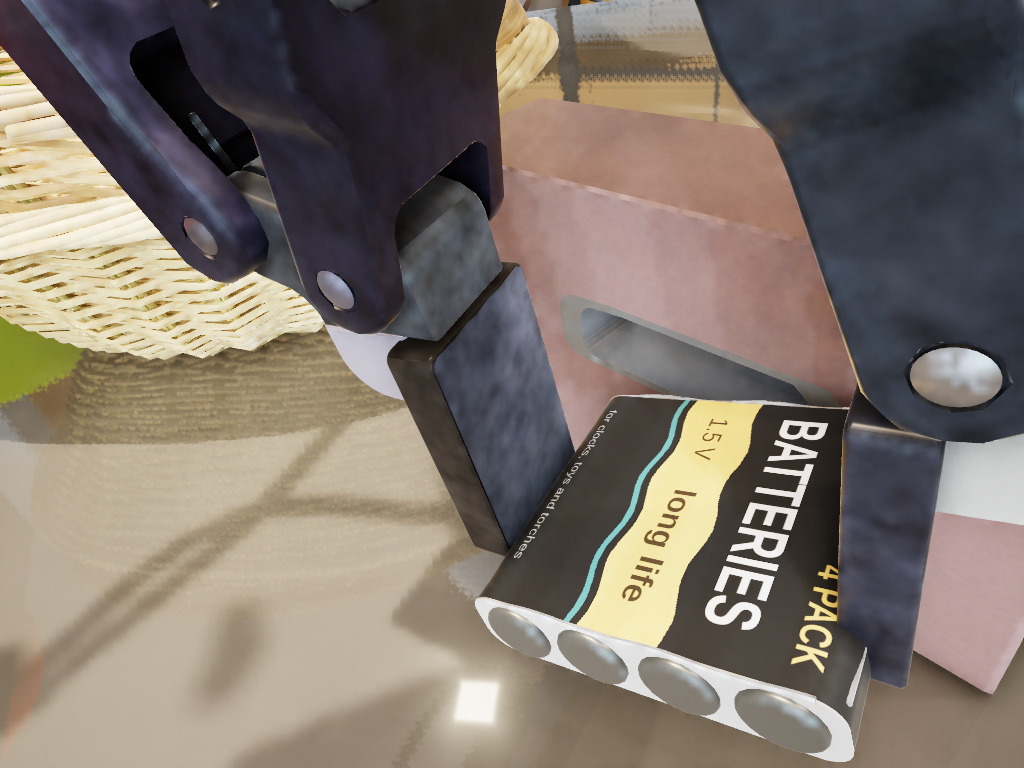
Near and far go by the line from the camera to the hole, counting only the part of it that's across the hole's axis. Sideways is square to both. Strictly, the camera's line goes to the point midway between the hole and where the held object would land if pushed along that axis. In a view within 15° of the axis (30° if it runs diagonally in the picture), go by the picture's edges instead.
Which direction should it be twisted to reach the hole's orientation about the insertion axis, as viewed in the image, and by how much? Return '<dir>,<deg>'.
clockwise,13
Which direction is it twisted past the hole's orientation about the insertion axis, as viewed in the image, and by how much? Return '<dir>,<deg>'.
counterclockwise,13
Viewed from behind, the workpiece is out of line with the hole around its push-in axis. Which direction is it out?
Counterclockwise
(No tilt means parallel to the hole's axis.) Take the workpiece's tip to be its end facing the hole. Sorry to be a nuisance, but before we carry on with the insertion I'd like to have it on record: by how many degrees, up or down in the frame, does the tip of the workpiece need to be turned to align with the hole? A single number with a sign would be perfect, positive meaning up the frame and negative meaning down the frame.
-14°
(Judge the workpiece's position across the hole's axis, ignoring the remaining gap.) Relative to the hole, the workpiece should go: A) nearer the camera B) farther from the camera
B
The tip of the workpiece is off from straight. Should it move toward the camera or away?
toward
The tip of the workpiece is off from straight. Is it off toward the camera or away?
away
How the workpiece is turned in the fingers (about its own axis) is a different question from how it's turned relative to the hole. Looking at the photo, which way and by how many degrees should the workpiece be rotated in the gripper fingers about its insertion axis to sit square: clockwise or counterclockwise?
clockwise, 7°
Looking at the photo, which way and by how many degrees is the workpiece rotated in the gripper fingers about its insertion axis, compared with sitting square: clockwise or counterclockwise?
counterclockwise, 7°
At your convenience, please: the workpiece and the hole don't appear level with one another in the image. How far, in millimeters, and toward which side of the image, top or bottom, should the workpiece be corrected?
Toward the top, 13.6 mm
